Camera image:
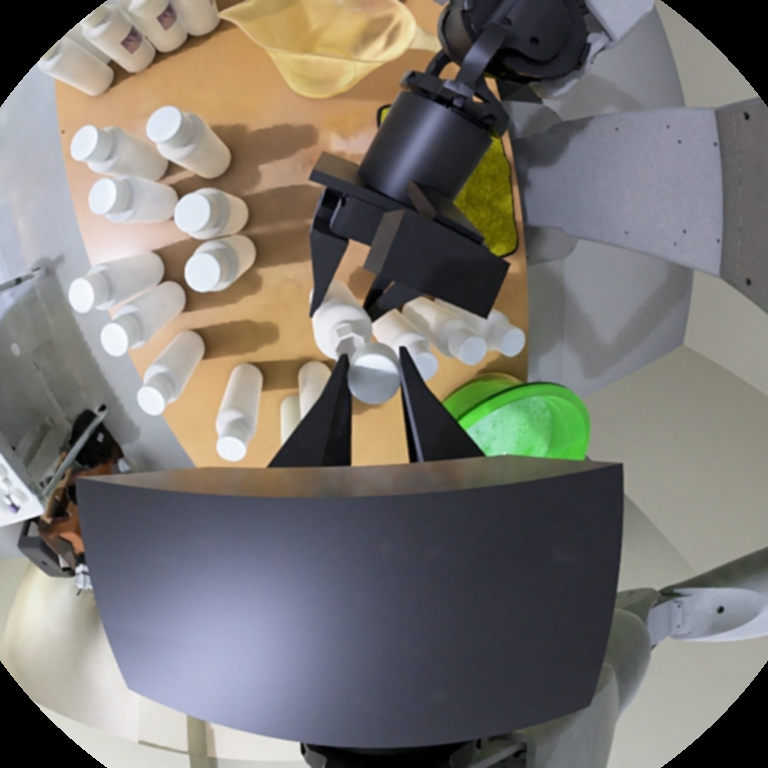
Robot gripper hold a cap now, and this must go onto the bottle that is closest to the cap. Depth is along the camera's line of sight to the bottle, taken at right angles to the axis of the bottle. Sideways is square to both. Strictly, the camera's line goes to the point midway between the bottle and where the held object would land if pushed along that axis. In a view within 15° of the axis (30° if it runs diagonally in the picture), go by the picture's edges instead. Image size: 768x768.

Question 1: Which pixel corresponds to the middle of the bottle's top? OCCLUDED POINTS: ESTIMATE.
(351, 350)

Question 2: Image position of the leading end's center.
(375, 364)

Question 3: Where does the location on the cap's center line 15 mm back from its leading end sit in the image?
(374, 374)

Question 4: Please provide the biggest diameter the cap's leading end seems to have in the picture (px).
48

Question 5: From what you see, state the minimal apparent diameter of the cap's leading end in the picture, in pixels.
46

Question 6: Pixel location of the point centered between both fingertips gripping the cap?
(373, 357)

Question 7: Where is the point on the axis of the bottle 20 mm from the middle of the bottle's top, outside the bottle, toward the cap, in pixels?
(358, 366)

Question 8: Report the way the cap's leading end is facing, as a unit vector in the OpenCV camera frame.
[0.00, -0.37, 0.93]

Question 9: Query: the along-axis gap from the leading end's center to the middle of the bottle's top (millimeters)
9.2

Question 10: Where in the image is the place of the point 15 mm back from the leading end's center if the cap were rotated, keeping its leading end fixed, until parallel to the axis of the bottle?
(382, 377)

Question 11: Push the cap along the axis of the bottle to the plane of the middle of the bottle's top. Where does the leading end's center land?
(371, 358)

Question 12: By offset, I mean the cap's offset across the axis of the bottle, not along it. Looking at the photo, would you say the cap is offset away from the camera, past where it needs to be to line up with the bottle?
Yes

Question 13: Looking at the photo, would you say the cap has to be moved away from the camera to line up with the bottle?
No

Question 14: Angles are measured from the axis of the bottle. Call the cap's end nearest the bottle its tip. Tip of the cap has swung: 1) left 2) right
2

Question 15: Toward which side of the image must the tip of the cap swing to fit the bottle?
Left

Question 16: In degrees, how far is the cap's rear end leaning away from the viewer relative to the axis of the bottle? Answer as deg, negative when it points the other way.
-12.1

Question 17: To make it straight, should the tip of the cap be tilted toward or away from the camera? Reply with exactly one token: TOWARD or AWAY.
TOWARD
